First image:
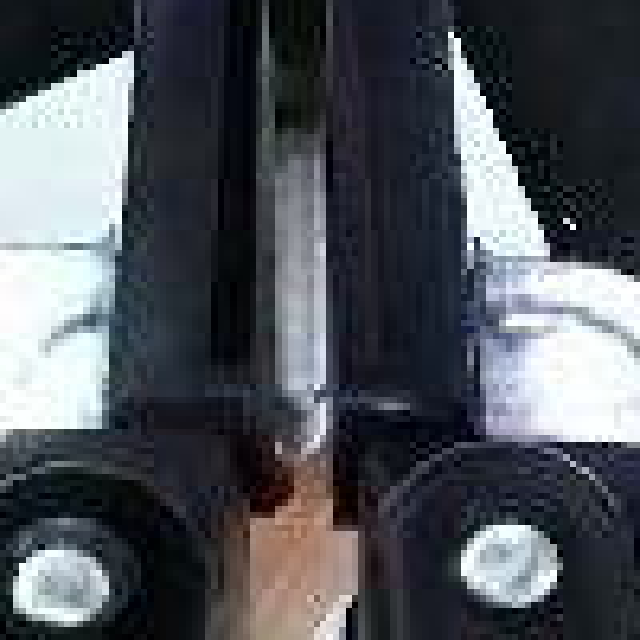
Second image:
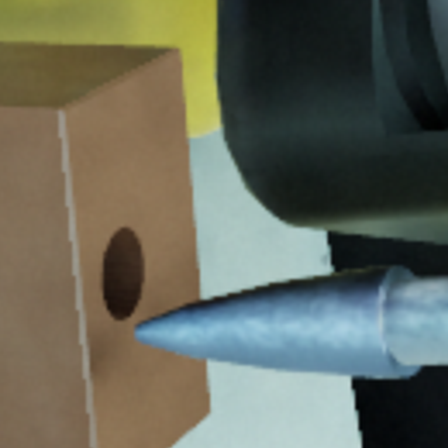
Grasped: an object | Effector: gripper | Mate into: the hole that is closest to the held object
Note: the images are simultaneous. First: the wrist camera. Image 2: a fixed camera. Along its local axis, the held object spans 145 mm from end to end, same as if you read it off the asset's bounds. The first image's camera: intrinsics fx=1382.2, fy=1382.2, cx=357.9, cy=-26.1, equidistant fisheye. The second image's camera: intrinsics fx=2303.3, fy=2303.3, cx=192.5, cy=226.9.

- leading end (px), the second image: [140, 332]

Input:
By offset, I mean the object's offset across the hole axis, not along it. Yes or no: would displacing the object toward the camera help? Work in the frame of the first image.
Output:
Yes

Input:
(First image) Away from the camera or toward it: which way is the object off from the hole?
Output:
away
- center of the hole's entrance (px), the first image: [262, 481]
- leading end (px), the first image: [299, 452]
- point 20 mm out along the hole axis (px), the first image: [256, 400]
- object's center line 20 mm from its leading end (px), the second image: [314, 324]
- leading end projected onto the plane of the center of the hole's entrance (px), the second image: [115, 330]
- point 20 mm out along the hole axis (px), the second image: [309, 288]
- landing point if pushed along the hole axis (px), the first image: [299, 462]

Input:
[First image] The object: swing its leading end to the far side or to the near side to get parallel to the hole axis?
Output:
near side
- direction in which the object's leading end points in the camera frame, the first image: [-0.03, 0.62, 0.78]
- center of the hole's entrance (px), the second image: [123, 274]

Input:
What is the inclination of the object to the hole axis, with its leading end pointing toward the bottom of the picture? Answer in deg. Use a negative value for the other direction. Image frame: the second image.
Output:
6

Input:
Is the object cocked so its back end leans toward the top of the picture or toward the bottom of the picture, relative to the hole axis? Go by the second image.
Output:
up
